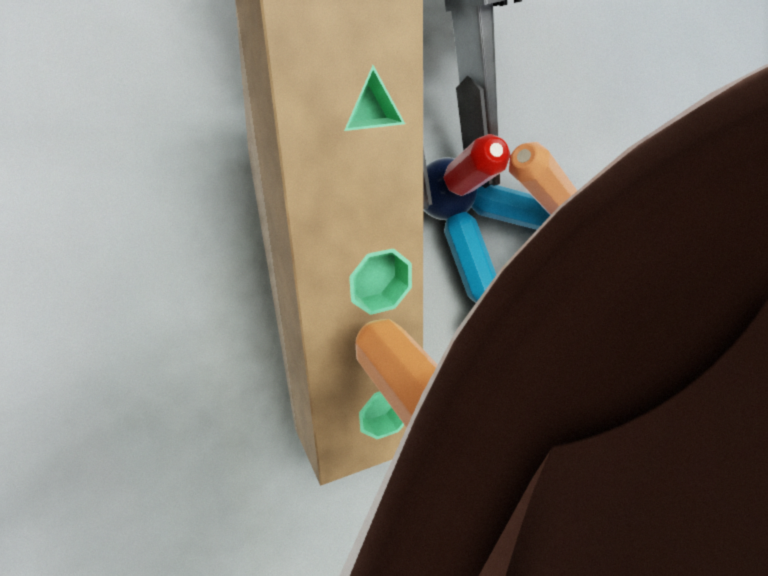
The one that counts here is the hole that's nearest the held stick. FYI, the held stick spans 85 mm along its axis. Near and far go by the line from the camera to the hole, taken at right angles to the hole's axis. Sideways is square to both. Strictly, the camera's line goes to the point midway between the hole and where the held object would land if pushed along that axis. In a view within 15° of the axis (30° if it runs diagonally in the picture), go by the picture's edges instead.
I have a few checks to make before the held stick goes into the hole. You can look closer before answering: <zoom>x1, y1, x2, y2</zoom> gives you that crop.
<zoom>260, 230, 460, 430</zoom>
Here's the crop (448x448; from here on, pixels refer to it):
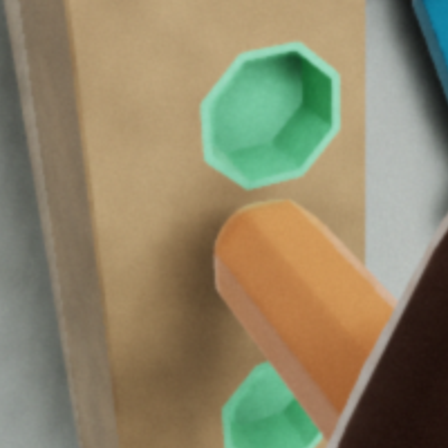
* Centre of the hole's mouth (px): (272,117)
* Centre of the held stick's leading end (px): (252,235)
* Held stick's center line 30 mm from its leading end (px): (344,344)
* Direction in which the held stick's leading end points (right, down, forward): [-0.42, -0.40, 0.82]
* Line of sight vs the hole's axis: 34 degrees
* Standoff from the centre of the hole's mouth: 15.2 mm
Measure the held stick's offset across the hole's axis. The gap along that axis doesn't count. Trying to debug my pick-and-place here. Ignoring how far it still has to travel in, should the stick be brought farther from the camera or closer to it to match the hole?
Closer
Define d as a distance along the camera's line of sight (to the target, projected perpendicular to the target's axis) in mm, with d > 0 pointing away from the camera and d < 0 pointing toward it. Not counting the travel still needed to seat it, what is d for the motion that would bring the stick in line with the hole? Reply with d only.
-2.8
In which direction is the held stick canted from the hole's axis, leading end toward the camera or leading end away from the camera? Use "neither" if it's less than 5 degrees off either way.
neither
